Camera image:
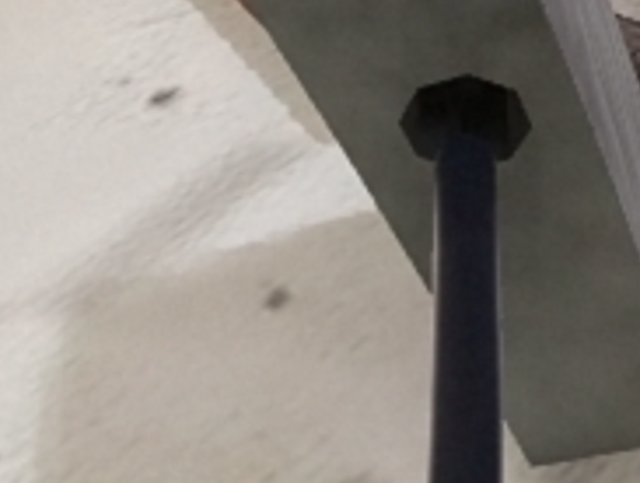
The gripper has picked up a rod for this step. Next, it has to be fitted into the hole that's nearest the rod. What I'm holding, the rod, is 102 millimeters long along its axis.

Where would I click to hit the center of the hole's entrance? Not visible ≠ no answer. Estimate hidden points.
(465, 124)
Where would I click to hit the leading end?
(465, 157)
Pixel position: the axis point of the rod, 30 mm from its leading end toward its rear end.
(467, 405)
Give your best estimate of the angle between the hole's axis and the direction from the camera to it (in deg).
41 deg
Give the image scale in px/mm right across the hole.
11.6
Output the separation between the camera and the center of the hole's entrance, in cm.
10.8 cm
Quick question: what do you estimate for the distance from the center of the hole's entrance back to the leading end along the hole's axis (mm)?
2 mm
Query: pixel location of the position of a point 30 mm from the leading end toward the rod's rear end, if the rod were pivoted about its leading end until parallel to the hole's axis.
(469, 439)
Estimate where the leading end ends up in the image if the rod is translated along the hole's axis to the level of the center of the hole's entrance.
(465, 138)
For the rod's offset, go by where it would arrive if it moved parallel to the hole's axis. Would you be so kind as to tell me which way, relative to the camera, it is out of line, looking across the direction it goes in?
Away from the camera
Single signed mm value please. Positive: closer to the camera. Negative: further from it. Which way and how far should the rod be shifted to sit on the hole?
2
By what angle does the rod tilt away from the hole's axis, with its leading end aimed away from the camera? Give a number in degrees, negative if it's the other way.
7
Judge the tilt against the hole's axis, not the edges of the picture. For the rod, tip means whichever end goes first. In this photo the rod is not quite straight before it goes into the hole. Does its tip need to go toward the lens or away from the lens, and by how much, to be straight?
Toward the lens, 7°
